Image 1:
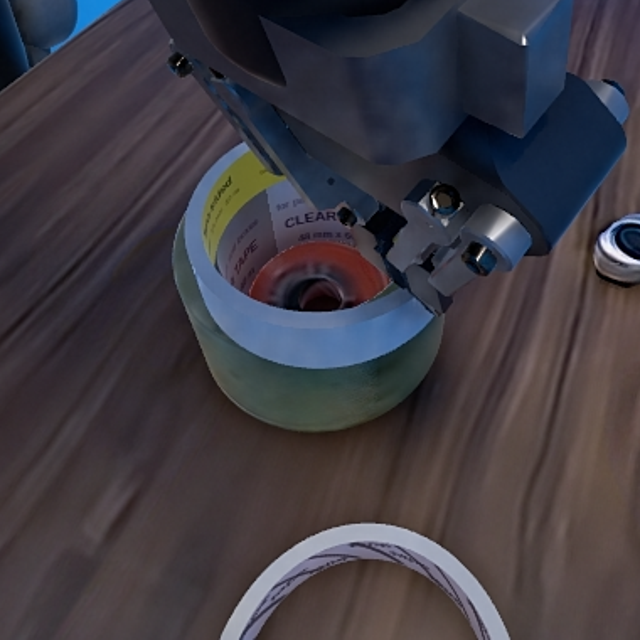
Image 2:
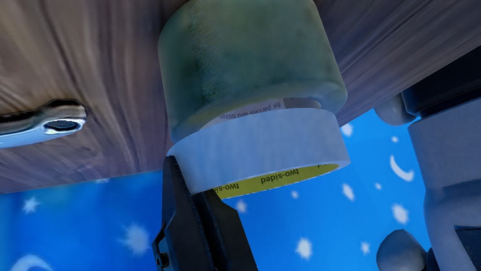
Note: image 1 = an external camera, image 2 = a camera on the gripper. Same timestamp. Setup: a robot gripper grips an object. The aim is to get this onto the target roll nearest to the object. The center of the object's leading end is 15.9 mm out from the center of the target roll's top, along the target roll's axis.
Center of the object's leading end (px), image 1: [328, 249]
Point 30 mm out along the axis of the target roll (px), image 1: [309, 179]
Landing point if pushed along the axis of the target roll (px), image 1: [331, 274]
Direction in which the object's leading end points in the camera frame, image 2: [-0.21, -0.94, 0.28]
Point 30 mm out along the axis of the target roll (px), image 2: [270, 170]
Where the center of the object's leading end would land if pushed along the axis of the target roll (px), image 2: [245, 118]
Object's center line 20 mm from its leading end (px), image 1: [325, 214]

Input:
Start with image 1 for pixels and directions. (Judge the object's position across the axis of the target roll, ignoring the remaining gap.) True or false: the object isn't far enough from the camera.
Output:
True
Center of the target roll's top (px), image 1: [315, 229]
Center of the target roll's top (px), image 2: [259, 126]
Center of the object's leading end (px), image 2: [251, 143]
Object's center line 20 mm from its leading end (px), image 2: [260, 178]
